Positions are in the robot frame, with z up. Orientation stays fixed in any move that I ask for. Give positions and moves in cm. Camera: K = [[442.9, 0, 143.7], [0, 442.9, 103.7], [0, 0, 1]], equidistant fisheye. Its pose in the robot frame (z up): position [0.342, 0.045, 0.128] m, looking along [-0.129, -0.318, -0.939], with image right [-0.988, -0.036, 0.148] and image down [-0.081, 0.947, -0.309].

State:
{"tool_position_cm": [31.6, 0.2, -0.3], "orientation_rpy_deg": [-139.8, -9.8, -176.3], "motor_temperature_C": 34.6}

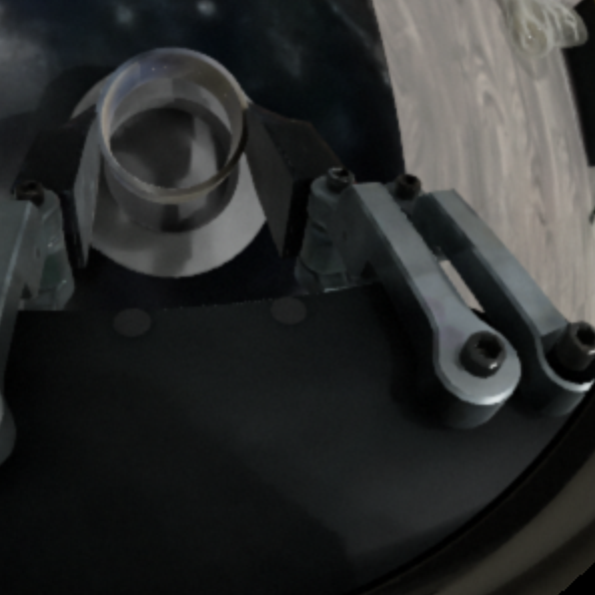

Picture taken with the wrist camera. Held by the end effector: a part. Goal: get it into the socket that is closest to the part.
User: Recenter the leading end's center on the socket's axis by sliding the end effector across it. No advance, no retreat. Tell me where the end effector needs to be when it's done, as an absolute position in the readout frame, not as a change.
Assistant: [31.3, 1.0, -0.3]
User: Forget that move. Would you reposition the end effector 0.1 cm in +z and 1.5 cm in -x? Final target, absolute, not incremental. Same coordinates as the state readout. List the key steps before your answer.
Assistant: Now at [31.6, 0.2, -0.3]
Move by [-1.5, 0.0, 0.1]
x: 31.6 - 1.5 = 30.1
y: 0.2 + 0.0 = 0.2
z: -0.3 + 0.1 = -0.2
So: [30.1, 0.2, -0.2]
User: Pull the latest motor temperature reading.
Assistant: 34.6 C
